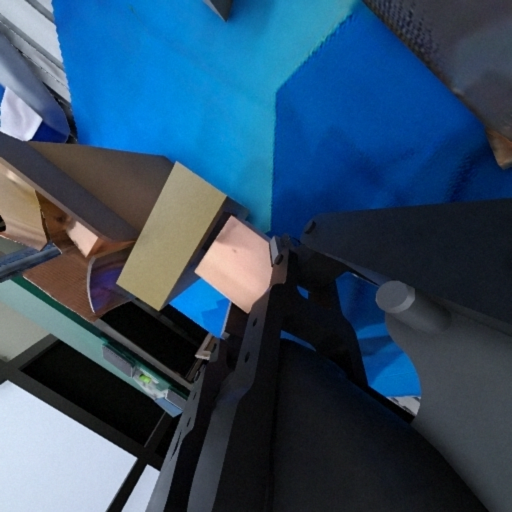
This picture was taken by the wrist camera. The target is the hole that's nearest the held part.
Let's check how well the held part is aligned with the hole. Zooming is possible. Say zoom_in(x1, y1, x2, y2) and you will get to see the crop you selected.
zoom_in(120, 150, 290, 320)
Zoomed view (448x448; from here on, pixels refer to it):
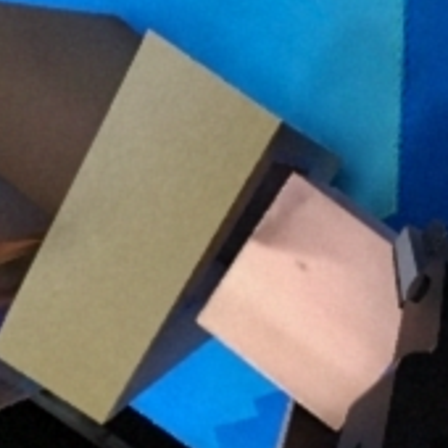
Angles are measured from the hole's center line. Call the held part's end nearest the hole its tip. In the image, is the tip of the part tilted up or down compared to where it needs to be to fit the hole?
up
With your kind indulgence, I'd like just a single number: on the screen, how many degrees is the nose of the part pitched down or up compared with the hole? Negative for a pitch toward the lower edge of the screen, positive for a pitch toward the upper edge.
+3°
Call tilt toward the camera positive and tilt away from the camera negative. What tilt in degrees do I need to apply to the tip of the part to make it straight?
+5°
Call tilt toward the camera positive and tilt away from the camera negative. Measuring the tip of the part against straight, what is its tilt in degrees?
-5°
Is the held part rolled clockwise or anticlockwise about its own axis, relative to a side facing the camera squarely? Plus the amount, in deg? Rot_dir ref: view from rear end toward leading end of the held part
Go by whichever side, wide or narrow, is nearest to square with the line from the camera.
14° anticlockwise
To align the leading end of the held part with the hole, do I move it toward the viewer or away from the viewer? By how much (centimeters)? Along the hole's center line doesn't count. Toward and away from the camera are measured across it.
Can't tell exactly from this view: somewhere between 0.4 cm away and 2.2 cm away. I'd look again from closer, or from another side.
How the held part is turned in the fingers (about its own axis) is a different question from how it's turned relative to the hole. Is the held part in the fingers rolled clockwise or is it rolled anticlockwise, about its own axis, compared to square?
clockwise
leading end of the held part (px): (274, 245)
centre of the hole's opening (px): (255, 231)
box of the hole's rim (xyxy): [183, 161, 309, 310]
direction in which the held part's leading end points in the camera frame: [-0.80, -0.60, 0.06]
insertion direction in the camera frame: [-0.83, -0.56, -0.04]
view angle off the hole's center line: 78°
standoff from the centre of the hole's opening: 1.0 cm
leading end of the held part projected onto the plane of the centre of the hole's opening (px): (248, 227)
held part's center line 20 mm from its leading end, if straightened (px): (327, 280)
